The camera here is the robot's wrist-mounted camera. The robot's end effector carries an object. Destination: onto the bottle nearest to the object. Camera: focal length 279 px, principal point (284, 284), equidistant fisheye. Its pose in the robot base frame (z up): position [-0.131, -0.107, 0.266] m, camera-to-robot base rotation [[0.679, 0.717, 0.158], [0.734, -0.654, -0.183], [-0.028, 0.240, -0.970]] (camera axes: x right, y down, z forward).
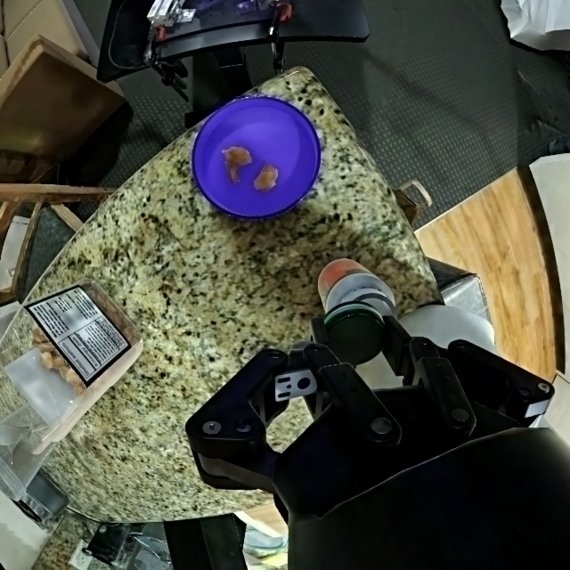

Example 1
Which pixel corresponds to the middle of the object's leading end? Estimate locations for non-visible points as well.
(351, 328)
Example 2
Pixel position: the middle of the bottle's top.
(369, 321)
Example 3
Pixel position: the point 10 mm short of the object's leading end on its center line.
(354, 338)
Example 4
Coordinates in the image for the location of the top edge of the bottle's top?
(372, 292)
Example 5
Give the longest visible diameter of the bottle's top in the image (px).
58
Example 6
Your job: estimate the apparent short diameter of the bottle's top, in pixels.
51
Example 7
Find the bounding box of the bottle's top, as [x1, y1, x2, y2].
[341, 293, 397, 347]
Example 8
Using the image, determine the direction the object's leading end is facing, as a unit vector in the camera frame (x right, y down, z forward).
[0.02, -0.46, 0.89]
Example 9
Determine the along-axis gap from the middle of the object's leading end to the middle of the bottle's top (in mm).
6.8
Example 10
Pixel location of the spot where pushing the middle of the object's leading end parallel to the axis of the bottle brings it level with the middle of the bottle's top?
(349, 324)
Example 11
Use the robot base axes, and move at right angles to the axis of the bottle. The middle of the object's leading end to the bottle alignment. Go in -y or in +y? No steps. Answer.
+y
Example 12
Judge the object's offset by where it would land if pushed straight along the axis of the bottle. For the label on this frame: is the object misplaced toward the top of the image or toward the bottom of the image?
Bottom
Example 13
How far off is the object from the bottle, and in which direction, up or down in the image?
1.8 mm down
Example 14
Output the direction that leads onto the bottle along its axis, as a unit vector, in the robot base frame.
[0.00, 0.00, -1.00]
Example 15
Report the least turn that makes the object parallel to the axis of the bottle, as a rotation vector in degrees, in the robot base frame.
[-9, -10, 0]
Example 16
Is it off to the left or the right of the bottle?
left
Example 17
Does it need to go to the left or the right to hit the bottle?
right
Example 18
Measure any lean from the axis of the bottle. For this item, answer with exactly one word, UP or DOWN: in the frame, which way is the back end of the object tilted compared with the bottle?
DOWN
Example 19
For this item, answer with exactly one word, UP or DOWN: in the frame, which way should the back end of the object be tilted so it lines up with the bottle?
UP
